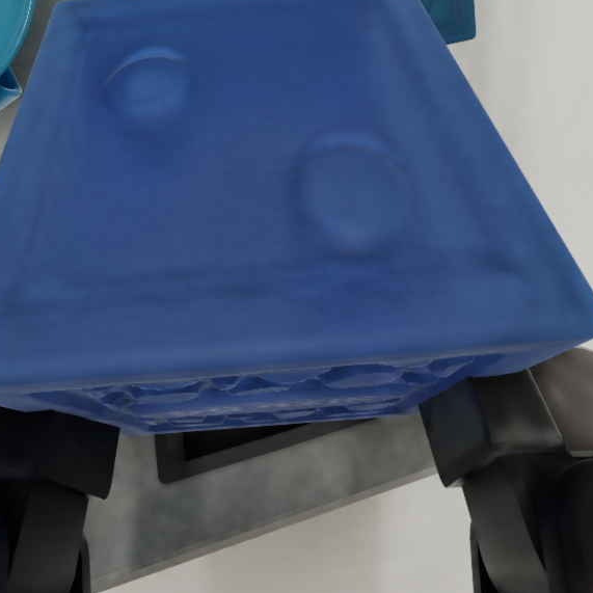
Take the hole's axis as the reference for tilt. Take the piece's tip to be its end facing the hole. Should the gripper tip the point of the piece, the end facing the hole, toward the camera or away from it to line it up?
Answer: Toward the camera
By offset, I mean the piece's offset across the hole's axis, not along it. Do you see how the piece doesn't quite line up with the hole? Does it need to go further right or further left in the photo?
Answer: It needs to go further left.
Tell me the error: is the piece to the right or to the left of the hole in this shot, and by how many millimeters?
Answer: To the right, 2.4 millimeters
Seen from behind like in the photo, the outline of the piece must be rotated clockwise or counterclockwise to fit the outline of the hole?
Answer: counterclockwise
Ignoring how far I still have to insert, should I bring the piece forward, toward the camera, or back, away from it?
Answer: I should bring it back.
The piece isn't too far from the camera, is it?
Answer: No, it isn't.
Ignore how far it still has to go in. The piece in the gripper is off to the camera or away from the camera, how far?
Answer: To the camera, 4.5 mm.
